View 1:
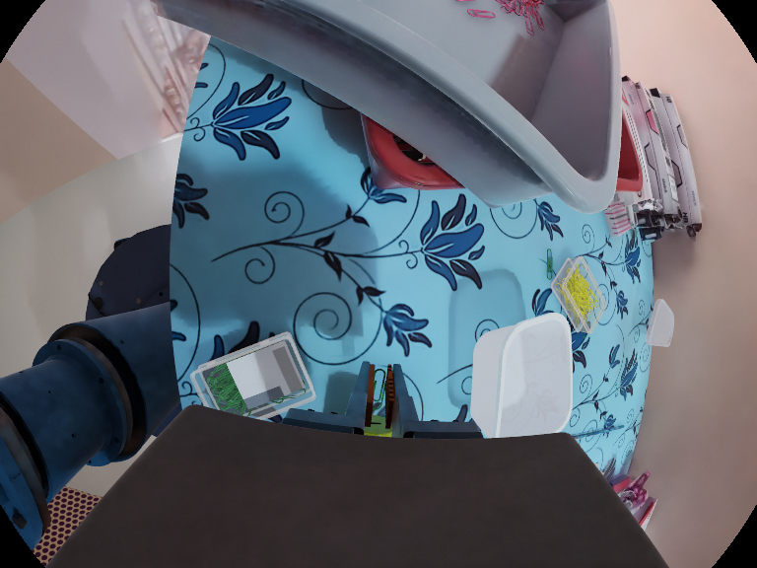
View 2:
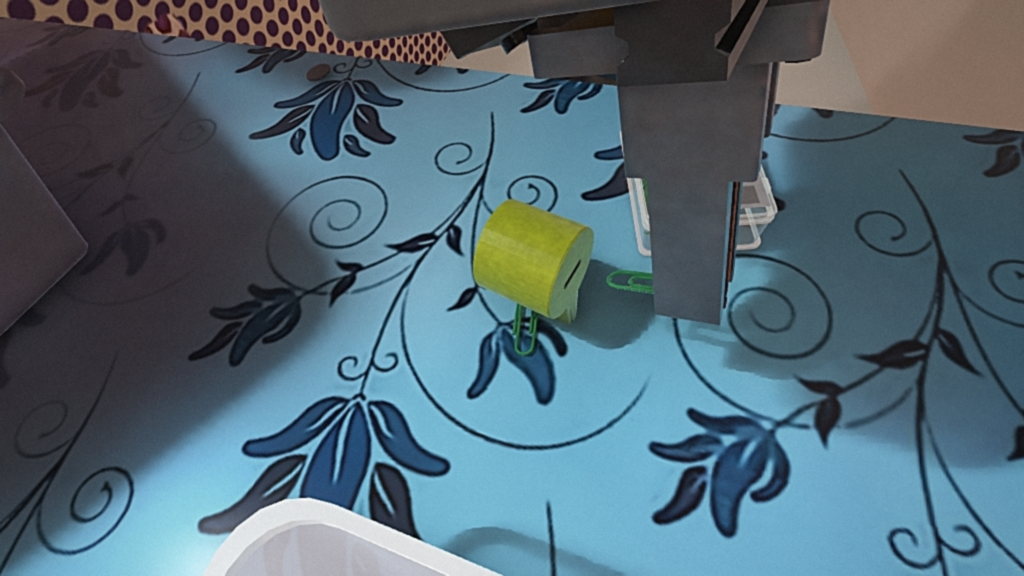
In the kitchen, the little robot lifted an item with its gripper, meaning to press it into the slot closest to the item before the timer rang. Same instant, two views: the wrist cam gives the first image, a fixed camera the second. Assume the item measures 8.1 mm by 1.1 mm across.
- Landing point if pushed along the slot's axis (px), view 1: [371, 425]
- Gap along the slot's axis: 10.1 mm
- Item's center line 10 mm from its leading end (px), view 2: [641, 281]
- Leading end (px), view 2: [607, 277]
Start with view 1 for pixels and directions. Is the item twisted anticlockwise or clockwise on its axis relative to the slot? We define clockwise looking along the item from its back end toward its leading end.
Clockwise
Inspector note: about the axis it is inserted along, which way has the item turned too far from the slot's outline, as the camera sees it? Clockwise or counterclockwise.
clockwise
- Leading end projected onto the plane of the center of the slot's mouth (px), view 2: [575, 264]
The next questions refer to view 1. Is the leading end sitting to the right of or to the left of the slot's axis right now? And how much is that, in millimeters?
0.8 mm left
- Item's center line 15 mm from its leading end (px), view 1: [377, 389]
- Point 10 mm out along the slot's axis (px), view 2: [603, 287]
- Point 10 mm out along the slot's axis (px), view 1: [375, 408]
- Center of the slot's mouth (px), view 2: [572, 274]
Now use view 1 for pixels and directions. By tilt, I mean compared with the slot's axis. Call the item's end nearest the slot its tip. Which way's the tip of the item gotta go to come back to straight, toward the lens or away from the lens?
Toward
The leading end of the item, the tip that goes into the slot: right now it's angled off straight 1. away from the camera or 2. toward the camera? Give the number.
1
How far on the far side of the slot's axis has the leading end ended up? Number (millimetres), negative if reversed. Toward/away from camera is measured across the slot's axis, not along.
-3.1
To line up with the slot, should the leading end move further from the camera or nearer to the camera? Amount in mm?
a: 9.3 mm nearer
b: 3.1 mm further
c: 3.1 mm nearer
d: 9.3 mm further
b
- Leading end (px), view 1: [373, 409]
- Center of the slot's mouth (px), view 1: [373, 423]
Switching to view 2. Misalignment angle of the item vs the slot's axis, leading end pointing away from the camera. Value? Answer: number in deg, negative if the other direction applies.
12.7
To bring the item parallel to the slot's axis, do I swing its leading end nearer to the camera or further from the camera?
Nearer
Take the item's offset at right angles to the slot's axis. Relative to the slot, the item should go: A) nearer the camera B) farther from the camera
B
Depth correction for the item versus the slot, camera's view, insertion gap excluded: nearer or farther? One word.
farther
